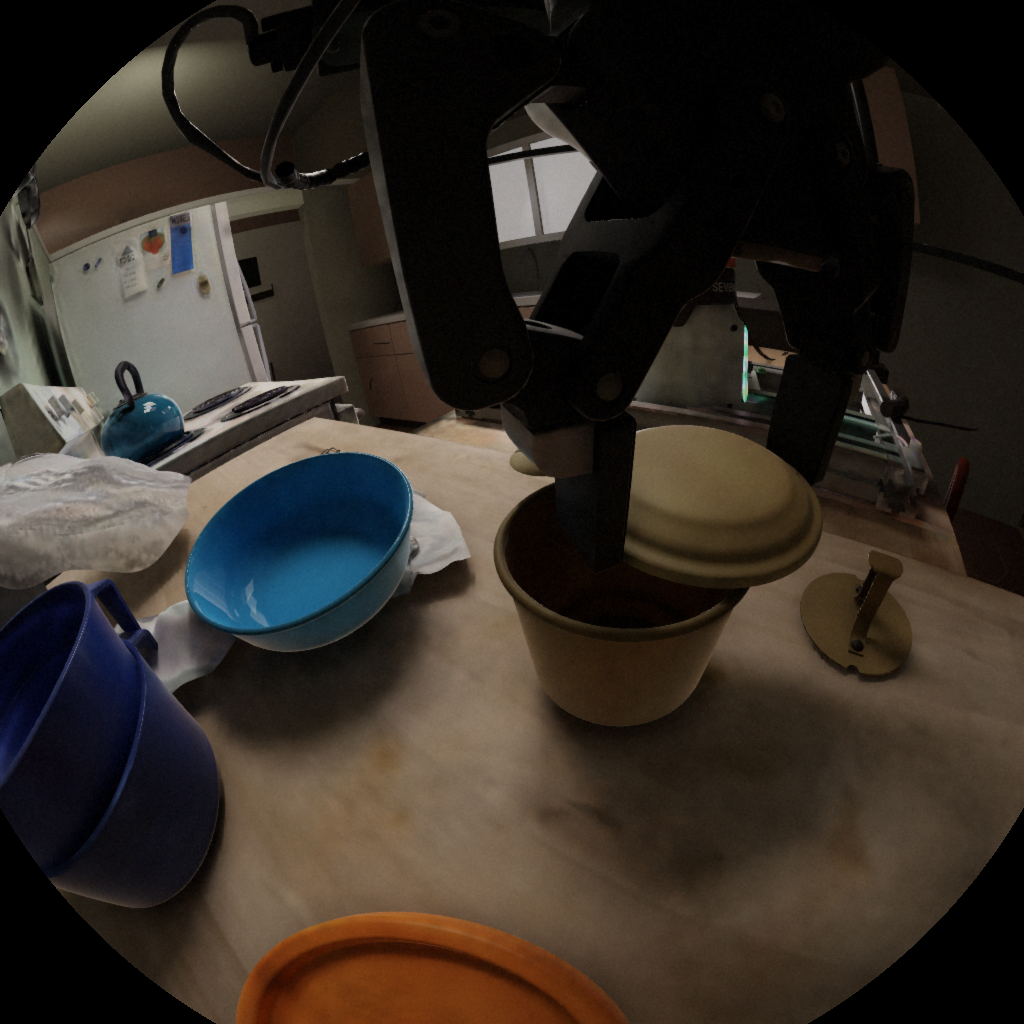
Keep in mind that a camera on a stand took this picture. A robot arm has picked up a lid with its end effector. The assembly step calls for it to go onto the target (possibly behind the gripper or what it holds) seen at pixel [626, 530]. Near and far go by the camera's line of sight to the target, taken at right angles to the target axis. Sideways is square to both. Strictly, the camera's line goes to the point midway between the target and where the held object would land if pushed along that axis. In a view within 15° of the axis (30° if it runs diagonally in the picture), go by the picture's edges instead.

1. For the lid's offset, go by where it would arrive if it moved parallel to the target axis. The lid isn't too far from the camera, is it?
Yes, it is.
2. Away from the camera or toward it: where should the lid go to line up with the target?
Toward it
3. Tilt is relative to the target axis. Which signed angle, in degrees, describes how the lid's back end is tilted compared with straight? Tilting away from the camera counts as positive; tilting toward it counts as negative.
-3°
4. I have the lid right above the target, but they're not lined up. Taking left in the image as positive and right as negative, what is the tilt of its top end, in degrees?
-2°
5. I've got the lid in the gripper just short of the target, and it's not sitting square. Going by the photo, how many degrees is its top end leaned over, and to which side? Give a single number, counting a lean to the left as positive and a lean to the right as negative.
-2°
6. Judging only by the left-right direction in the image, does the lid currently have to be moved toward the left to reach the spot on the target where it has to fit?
Yes
